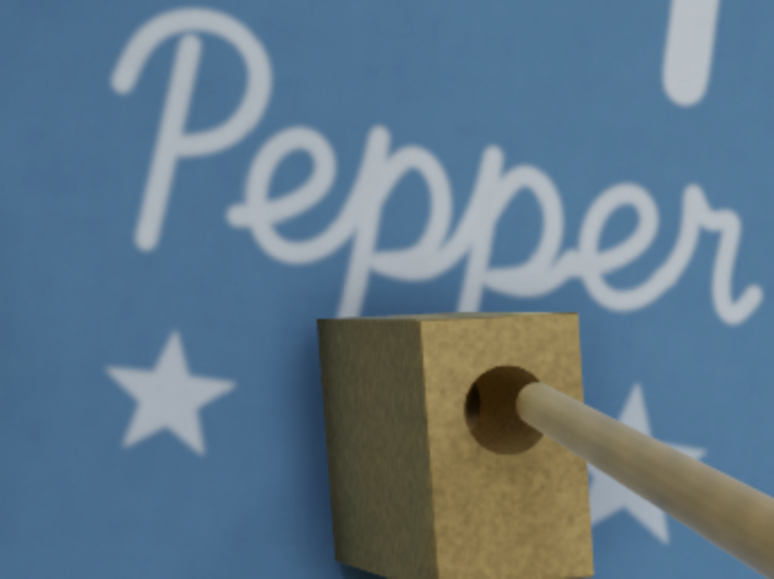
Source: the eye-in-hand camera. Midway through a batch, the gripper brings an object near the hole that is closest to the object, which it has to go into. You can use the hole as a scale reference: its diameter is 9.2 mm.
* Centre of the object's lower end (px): (535, 403)
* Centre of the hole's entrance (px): (507, 410)
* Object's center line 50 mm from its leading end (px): (678, 484)
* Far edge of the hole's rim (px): (550, 414)
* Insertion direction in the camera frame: [-0.48, -0.12, 0.87]
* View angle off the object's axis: 15°
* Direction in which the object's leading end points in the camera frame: [-0.37, -0.22, 0.90]
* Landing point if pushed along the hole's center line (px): (491, 399)
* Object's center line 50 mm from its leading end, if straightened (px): (748, 422)
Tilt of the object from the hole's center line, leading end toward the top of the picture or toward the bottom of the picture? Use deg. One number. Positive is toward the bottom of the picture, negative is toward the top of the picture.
-6
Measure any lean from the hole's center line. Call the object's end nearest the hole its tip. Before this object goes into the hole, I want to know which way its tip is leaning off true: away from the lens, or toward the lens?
Away from the lens
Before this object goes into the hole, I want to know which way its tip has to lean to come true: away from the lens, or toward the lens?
Toward the lens
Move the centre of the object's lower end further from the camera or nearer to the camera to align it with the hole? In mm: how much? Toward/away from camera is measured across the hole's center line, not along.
Further, 1.8 mm
